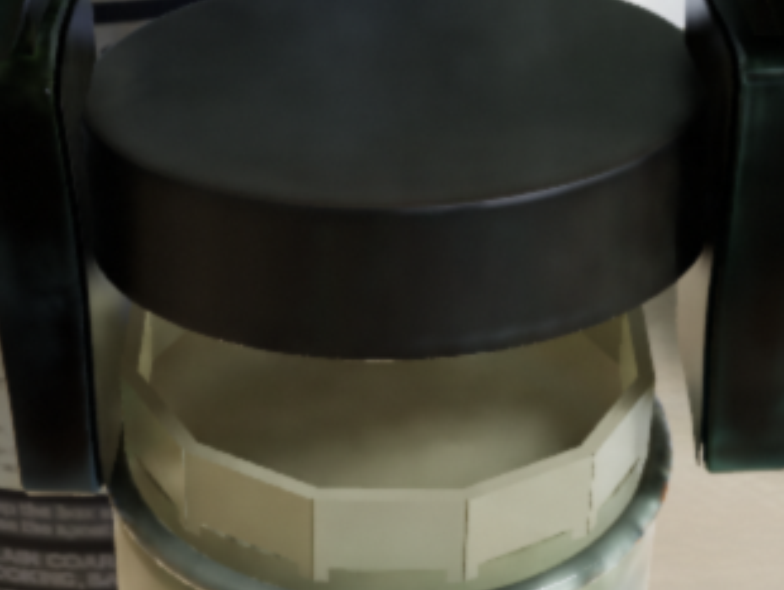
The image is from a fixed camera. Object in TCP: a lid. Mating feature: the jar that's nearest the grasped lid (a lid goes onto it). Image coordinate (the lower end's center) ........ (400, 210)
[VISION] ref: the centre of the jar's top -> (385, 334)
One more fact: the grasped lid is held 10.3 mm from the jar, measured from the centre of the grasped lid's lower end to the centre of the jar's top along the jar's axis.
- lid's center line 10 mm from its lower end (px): (397, 95)
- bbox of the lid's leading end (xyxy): [88, 92, 713, 362]
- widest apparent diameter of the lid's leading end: 625 px
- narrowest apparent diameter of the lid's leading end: 268 px
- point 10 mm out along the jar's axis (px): (387, 231)
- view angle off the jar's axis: 55 degrees
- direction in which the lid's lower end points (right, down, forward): [0.03, 0.88, 0.46]
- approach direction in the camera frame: [-0.02, 0.83, 0.56]
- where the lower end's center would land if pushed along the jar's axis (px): (398, 316)
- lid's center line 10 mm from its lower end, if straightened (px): (403, 101)

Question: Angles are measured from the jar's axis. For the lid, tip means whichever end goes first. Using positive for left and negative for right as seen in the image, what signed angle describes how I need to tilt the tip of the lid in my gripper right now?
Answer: 3°

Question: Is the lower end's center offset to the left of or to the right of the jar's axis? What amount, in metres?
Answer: 0.0010 m right

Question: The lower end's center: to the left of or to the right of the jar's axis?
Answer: right

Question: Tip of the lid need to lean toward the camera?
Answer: No

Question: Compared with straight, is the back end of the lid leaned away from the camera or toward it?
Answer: Away from the camera

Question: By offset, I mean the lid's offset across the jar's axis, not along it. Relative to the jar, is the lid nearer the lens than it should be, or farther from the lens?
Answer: Farther

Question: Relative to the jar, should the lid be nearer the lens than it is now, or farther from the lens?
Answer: Nearer
